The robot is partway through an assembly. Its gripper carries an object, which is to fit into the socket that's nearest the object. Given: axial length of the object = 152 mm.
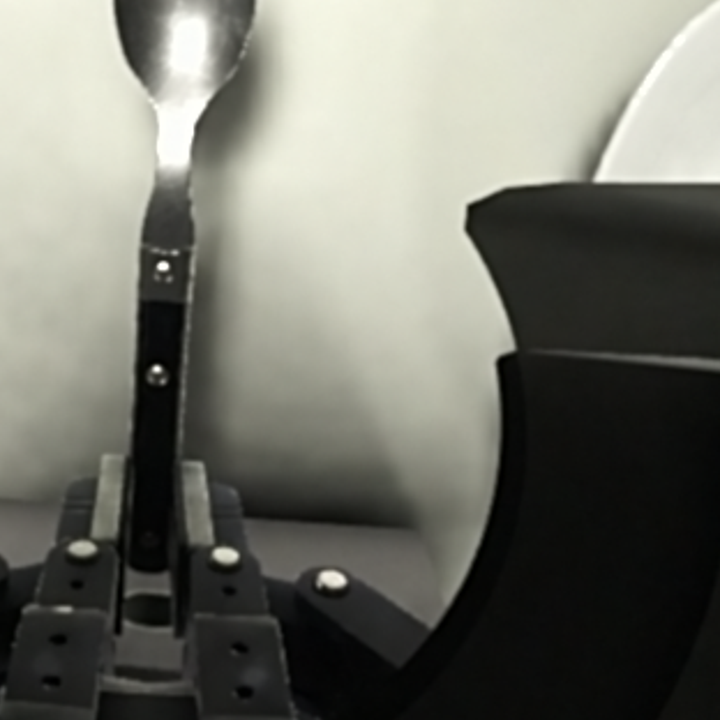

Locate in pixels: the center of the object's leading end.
(148, 572)

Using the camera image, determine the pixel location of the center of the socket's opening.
(154, 610)

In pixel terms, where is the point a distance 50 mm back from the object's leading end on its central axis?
(158, 377)

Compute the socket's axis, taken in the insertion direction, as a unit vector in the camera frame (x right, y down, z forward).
[-0.07, 0.91, 0.40]

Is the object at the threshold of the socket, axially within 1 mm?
no

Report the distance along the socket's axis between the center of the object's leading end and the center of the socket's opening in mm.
9.5 mm

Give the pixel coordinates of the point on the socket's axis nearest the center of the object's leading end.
(155, 578)

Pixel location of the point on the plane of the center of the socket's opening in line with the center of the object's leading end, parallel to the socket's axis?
(146, 604)

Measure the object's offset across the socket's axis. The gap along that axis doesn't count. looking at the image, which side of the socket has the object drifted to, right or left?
left

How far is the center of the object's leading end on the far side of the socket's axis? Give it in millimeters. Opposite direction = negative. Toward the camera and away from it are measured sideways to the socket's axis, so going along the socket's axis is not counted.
+2.2

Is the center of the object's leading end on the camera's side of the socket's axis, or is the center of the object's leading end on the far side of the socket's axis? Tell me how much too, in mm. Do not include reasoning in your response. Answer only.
far side, 2.2 mm

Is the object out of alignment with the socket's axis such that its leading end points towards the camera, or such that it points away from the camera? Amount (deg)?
0°

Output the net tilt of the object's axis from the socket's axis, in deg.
0°
